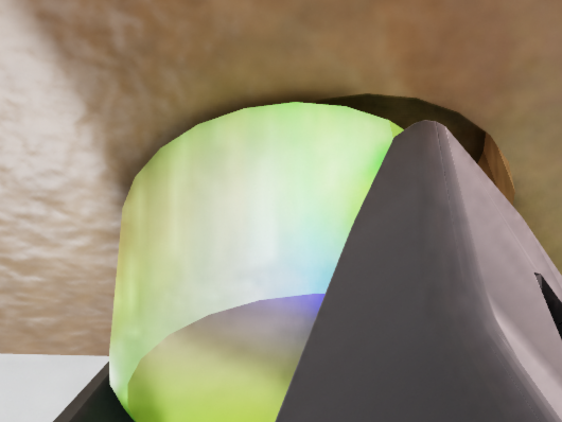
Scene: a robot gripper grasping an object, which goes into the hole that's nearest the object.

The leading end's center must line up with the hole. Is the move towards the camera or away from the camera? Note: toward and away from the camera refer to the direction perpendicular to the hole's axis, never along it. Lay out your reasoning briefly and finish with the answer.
Leading end at [289, 231], hole at [349, 226]
Gap along the axis ≈ 0.7 mm
Pushed straight in, it lands at [289, 226]
Its miss has a component of 8.6 px towards the camera
Scale that way ≈ 7.14 px/mm
Offset = 8.6 / 7.14 = 1.2 mm
Answer: Away

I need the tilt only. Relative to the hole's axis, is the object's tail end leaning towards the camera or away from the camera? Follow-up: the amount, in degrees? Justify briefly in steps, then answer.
If it were straight, the object would be seen about 48° from end-on
It's seen about 49° from end-on
Its tail end leans 49 - 48 = 1° away from the camera, so its leading end points towards the camera
Answer: 1° away

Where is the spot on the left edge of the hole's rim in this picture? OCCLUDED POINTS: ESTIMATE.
[186, 248]
